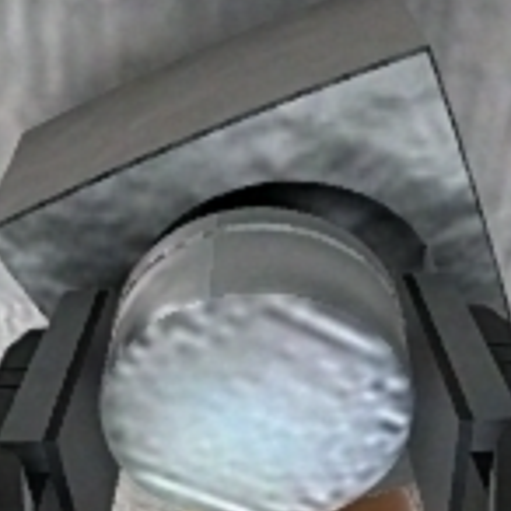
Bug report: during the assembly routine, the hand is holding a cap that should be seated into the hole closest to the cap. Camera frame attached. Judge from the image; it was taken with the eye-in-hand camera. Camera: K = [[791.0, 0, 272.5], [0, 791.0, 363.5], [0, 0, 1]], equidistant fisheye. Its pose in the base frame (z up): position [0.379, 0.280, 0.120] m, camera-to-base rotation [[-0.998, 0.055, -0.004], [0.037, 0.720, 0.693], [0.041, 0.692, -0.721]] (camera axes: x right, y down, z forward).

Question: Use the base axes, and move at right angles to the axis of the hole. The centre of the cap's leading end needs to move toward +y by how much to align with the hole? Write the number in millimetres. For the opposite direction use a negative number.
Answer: 0

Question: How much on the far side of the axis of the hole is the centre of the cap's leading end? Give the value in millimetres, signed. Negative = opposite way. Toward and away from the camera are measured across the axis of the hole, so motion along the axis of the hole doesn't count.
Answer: 0

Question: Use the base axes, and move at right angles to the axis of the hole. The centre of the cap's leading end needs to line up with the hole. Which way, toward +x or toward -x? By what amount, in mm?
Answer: 4 mm -x

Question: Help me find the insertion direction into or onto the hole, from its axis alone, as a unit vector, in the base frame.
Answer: [0.00, 0.00, -1.00]

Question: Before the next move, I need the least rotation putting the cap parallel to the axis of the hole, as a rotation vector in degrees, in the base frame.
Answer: [-6, 0, 0]

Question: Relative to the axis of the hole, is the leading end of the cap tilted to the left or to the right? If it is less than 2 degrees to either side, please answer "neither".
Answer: neither

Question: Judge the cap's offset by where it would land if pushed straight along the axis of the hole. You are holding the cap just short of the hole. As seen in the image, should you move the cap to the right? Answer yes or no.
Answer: Yes

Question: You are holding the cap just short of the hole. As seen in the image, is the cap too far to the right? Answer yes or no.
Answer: No

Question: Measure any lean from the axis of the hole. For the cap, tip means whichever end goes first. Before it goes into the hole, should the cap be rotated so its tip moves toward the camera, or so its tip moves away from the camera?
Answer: It should be rotated so its tip moves toward the camera.

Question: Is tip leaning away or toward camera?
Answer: away

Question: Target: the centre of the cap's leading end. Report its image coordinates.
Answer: (259, 336)

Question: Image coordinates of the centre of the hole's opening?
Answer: (286, 314)

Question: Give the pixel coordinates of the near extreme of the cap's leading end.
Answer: (249, 206)

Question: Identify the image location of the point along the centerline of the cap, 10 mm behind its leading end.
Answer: (260, 380)

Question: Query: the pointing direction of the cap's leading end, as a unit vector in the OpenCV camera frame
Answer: [-0.03, -0.61, 0.79]

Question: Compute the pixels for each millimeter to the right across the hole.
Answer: 6.8

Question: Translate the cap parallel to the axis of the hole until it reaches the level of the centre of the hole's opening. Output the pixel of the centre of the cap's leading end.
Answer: (258, 314)

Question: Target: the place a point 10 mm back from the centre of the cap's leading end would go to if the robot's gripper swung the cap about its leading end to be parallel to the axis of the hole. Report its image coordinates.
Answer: (261, 386)
